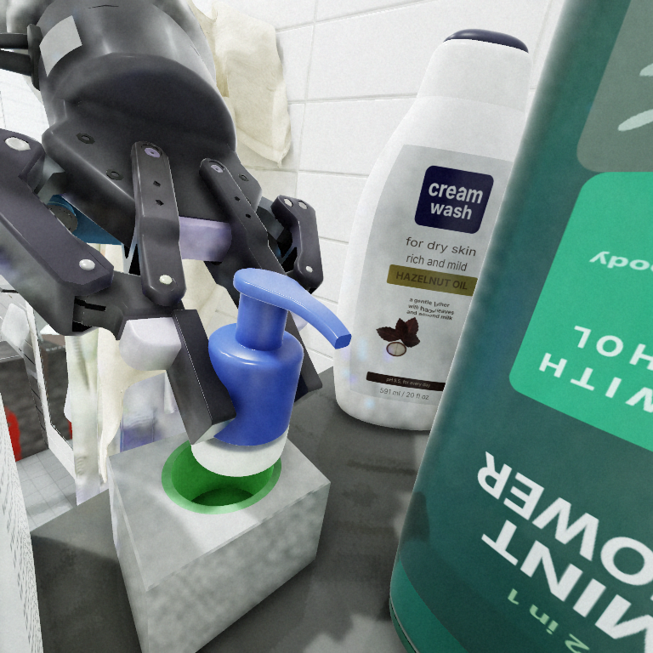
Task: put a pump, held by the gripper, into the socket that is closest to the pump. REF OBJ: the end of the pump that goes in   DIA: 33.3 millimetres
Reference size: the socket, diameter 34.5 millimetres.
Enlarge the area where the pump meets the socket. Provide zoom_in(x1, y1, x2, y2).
zoom_in(90, 190, 440, 540)
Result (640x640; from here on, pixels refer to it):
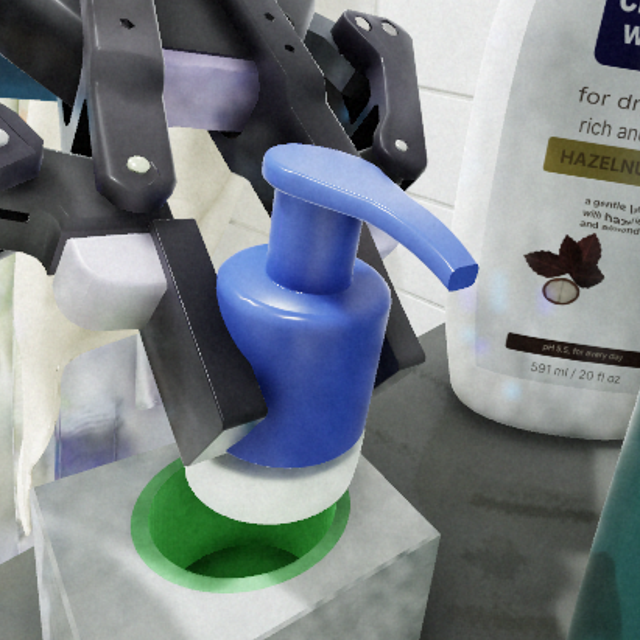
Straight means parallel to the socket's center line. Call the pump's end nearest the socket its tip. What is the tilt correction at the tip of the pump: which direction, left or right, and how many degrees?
Right, 4°
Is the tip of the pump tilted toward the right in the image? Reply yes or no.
no
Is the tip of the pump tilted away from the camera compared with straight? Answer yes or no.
yes
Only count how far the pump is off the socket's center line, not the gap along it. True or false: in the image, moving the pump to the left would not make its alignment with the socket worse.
True
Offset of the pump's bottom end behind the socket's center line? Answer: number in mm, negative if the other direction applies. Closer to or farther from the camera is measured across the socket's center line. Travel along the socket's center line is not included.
5
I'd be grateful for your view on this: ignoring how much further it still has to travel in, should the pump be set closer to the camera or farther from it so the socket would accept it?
closer
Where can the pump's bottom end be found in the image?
[273, 458]
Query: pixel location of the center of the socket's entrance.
[246, 502]
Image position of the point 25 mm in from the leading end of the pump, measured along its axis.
[290, 355]
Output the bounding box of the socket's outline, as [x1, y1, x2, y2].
[148, 445, 336, 578]
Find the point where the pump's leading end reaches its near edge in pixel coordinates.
[269, 527]
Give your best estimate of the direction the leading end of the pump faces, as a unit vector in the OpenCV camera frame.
[-0.23, 0.90, 0.37]
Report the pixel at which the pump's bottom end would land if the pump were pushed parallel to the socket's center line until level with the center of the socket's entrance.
[271, 484]
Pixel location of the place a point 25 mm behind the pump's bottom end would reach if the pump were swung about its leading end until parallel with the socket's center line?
[281, 349]
